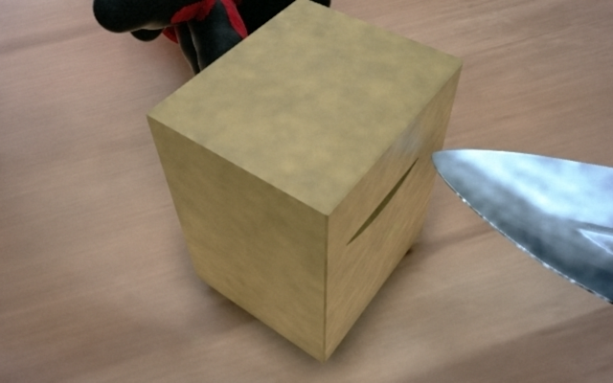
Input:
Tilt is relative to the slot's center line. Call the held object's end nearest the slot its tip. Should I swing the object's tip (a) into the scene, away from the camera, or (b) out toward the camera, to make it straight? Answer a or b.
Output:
a

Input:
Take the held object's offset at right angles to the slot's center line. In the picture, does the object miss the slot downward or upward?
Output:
It misses upward in the picture.

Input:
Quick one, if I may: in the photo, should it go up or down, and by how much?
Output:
Down, 19.1 mm

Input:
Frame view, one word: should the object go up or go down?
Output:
down

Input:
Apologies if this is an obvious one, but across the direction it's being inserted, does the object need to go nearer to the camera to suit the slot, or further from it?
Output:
nearer

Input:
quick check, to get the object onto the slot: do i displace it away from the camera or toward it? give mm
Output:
toward the camera, 11.2 mm

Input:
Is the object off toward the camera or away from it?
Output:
away
